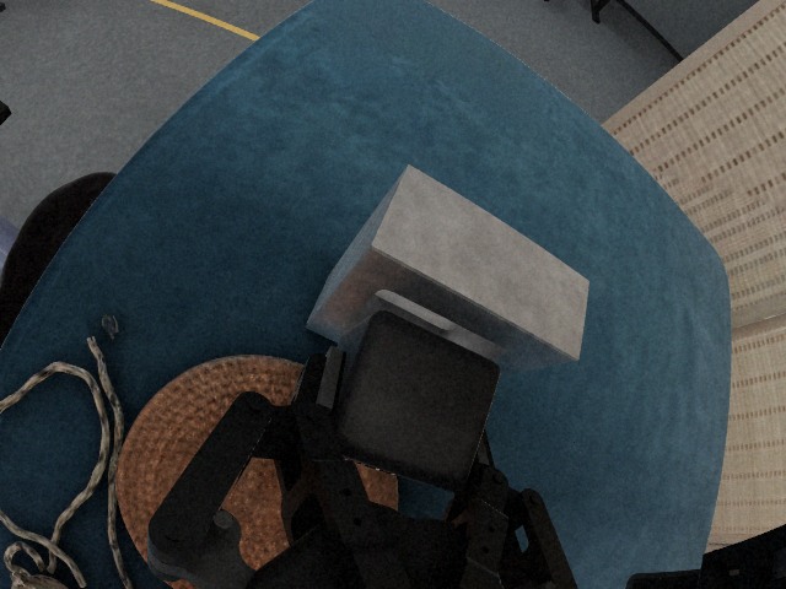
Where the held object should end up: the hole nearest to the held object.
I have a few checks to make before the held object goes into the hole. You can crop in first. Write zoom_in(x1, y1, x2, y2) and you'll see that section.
zoom_in(230, 210, 540, 520)
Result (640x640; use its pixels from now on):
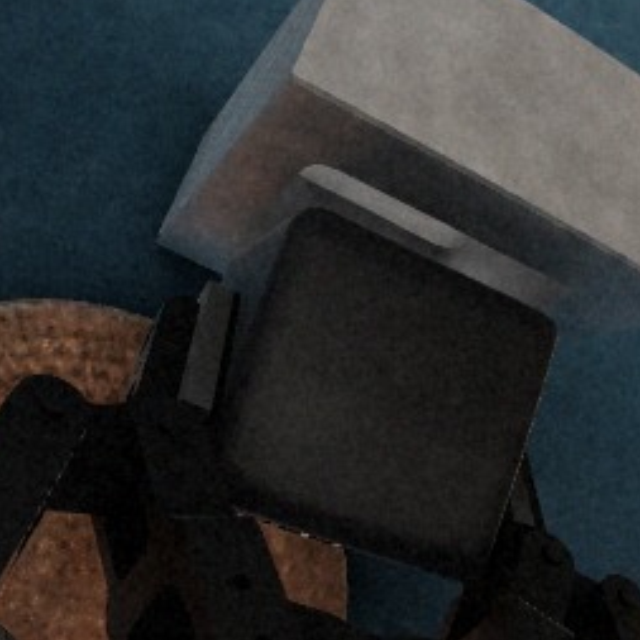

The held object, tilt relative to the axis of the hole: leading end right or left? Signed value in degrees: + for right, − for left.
-1

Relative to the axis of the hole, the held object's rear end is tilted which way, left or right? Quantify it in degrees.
Right, 1°

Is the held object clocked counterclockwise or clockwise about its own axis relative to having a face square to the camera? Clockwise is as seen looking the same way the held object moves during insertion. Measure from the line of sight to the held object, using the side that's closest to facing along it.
Clockwise

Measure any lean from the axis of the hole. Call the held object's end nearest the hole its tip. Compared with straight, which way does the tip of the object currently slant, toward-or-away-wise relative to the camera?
Toward the camera

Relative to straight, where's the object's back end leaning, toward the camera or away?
It's leaning away from the camera.

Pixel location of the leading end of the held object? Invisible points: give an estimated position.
[378, 277]

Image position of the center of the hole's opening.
[380, 264]

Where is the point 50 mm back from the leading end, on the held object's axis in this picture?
[303, 497]

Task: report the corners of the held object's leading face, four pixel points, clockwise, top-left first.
[230, 250], [314, 195], [561, 308], [419, 331]

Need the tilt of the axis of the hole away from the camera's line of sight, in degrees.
71°

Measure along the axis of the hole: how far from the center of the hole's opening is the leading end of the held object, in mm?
3.0 mm

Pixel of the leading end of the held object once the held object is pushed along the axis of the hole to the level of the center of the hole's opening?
[382, 265]

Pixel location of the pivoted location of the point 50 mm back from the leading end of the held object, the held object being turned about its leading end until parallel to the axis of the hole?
[299, 496]

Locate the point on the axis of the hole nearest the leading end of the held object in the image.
[376, 276]

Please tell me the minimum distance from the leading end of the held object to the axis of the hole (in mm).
0.5 mm
